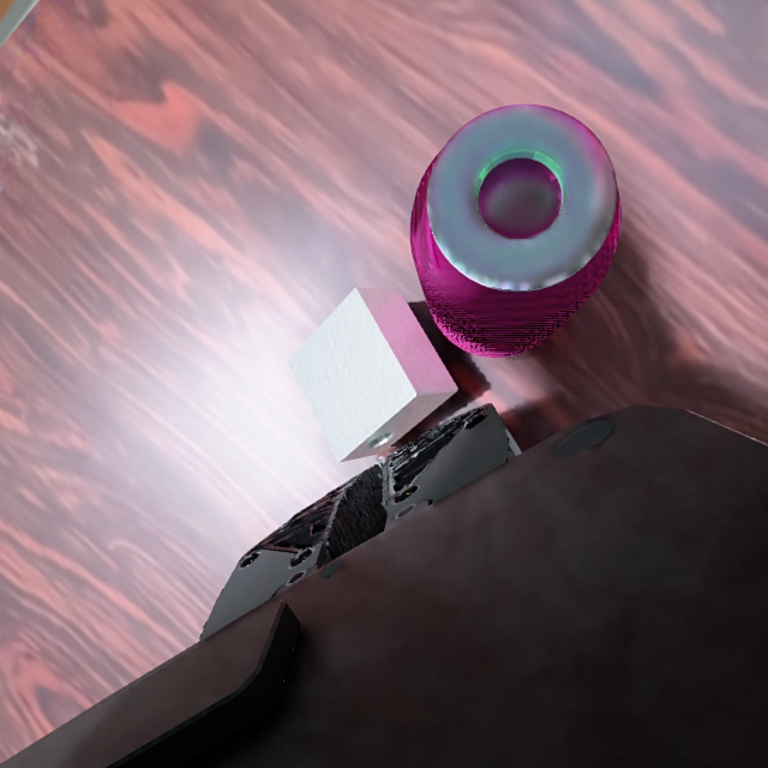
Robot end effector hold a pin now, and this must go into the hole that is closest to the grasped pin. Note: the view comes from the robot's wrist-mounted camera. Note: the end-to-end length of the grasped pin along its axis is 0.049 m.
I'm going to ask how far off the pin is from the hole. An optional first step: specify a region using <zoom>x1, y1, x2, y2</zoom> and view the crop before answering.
<zoom>310, 370, 430, 490</zoom>
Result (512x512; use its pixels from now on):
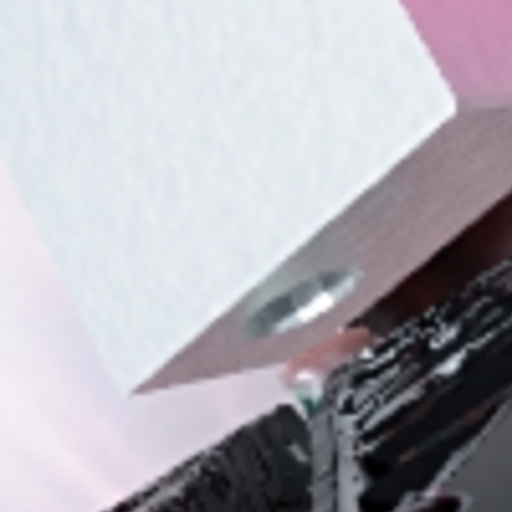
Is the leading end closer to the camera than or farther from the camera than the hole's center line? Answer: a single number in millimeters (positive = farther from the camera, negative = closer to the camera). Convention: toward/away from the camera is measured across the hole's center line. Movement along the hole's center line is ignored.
3.0
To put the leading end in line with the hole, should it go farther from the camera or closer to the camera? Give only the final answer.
Closer
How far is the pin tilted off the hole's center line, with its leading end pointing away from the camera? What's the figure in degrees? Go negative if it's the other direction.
-2
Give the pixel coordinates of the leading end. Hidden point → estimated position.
(322, 353)
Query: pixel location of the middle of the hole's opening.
(301, 303)
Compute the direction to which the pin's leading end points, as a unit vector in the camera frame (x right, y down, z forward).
[-0.48, -0.82, 0.30]
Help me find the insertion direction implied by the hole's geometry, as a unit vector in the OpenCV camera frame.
[-0.46, -0.83, 0.33]
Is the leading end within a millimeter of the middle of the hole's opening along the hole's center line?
No
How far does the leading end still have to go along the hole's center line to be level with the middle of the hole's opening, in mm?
2.9 mm
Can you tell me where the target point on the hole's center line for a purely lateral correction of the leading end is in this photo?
(321, 341)
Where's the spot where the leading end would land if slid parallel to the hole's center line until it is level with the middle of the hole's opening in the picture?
(302, 316)
